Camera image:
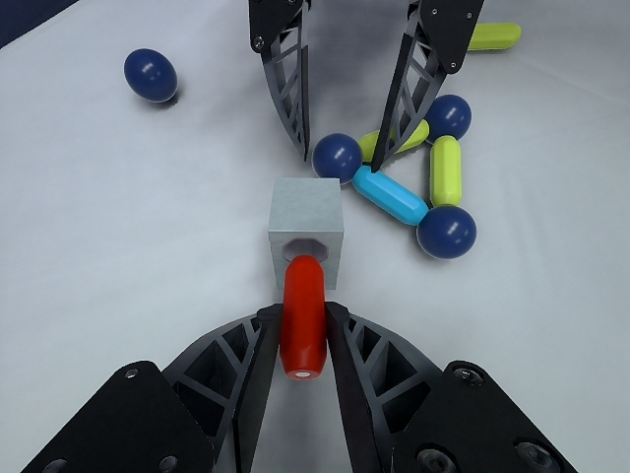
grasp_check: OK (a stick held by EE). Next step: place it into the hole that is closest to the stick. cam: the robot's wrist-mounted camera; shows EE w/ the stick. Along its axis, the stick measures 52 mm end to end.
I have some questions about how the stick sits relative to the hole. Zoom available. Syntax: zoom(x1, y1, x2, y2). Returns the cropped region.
zoom(210, 190, 430, 410)
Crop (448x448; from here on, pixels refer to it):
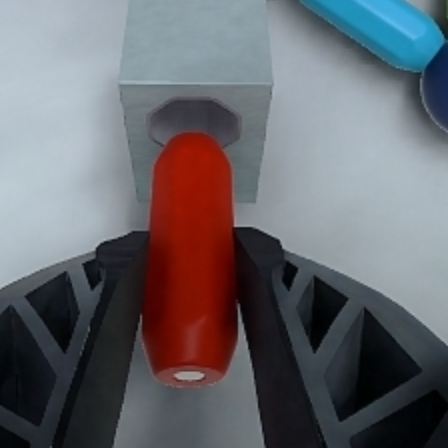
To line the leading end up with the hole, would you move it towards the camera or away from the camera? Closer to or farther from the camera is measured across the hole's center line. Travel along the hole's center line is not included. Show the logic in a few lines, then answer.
Leading end at (192, 147), hole at (194, 127)
Gap along the axis ≈ 1.9 mm
Pushed straight in, it lands at (193, 141)
Its miss has a component of 13.8 px away from the camera
Scale that way ≈ 2.47 px/mm
Offset = 13.8 / 2.47 = 5.6 mm
=> towards
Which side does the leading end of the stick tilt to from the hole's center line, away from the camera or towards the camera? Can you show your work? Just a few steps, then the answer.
If it were straight, the stick would be seen about 55° from end-on
It's seen about 52° from end-on
Its rear end leans 55 - 52 = 3° towards the camera, so its leading end points away from the camera
=> away
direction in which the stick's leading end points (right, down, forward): [-0.01, -0.73, 0.68]
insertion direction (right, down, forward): [0.00, -0.76, 0.65]
